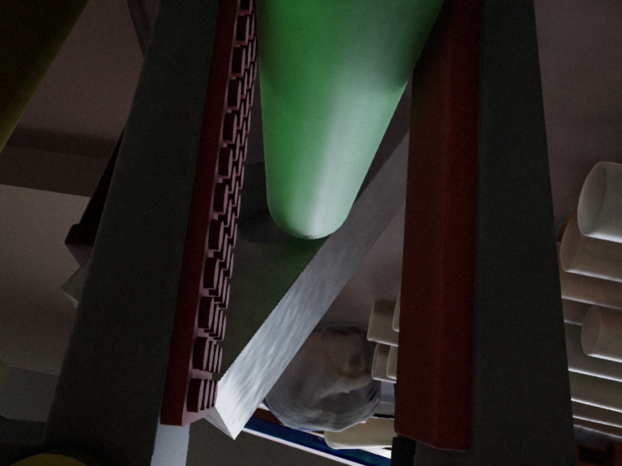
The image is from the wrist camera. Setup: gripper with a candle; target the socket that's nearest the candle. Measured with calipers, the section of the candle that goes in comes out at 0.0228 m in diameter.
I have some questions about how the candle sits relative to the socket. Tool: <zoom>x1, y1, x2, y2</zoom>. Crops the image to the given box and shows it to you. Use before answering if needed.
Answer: <zoom>140, 0, 490, 350</zoom>
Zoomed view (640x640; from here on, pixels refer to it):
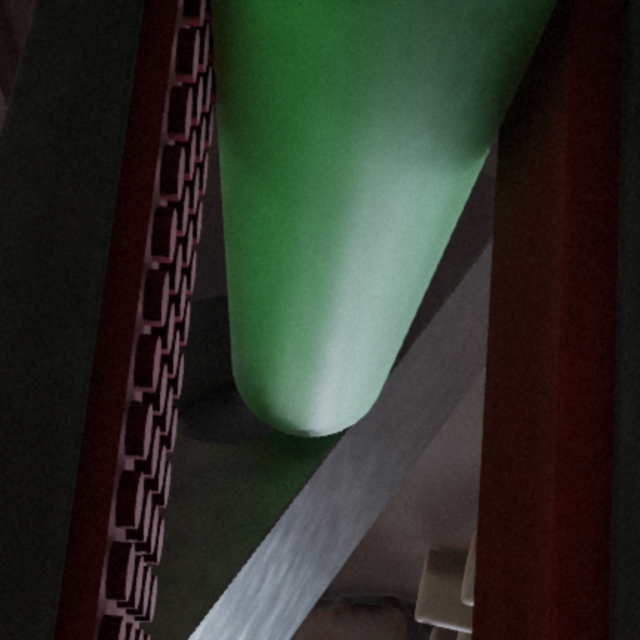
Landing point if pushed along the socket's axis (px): (309, 375)
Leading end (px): (309, 363)
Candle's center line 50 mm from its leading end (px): (332, 235)
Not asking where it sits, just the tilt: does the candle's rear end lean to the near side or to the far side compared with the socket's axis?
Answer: Near side
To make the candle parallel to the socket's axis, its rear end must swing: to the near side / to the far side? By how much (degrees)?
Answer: Far side, 18°
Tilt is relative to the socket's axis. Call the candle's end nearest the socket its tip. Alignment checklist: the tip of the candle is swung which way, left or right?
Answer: left
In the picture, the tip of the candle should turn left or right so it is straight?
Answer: right
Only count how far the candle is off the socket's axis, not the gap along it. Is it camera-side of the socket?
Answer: Yes.
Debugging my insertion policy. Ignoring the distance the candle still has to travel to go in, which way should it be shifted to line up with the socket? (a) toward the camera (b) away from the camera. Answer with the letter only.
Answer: b
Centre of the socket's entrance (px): (227, 366)
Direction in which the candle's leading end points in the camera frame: [-0.05, 0.22, 0.97]
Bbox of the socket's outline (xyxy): [139, 295, 316, 443]
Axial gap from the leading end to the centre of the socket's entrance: 3.2 mm
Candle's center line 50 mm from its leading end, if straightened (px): (303, 116)
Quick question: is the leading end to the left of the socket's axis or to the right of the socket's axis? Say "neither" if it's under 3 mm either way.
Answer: Right
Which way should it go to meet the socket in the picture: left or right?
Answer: Left
